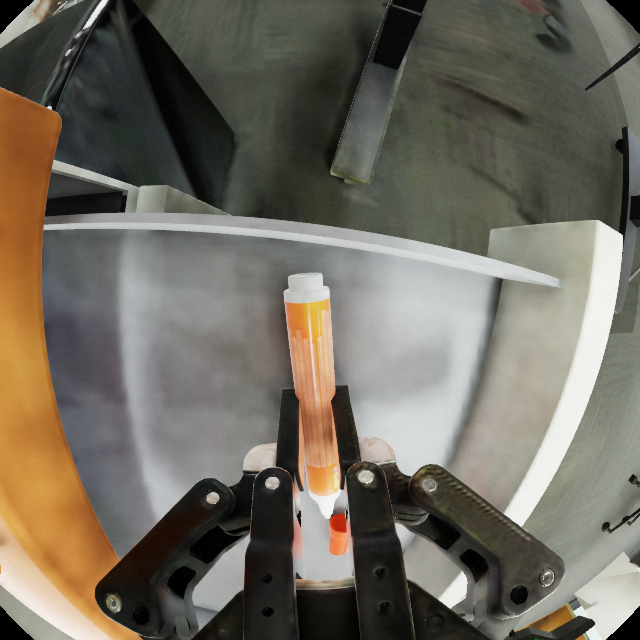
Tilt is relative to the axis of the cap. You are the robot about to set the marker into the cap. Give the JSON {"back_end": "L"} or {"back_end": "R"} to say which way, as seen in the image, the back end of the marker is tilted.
{"back_end": "L"}
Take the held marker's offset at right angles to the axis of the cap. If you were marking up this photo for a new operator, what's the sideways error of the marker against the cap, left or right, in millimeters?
Left, 8.5 mm
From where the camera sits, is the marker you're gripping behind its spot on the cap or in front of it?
Behind
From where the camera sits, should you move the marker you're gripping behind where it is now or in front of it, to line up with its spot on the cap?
In front
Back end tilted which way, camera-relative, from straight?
Toward the camera.
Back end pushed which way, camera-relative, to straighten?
Away from the camera.
